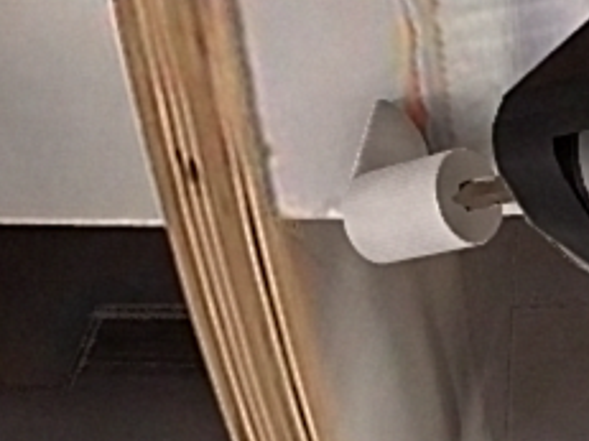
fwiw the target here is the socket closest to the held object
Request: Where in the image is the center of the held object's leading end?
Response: (454, 199)

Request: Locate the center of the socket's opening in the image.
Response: (470, 196)

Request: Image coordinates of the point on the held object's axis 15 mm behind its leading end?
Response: (497, 189)

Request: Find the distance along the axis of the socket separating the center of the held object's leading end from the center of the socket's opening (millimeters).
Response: 3.0 mm

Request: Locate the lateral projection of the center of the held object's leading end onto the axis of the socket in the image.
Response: (479, 193)

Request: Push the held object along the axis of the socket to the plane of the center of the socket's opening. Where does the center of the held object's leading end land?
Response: (445, 201)

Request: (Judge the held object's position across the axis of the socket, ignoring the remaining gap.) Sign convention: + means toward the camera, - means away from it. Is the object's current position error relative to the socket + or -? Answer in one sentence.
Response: The error is +.

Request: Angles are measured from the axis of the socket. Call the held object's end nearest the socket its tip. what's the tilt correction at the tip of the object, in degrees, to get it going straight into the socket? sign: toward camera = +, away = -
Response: +7°

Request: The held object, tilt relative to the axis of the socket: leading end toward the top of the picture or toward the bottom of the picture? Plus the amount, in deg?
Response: up, 1 degree
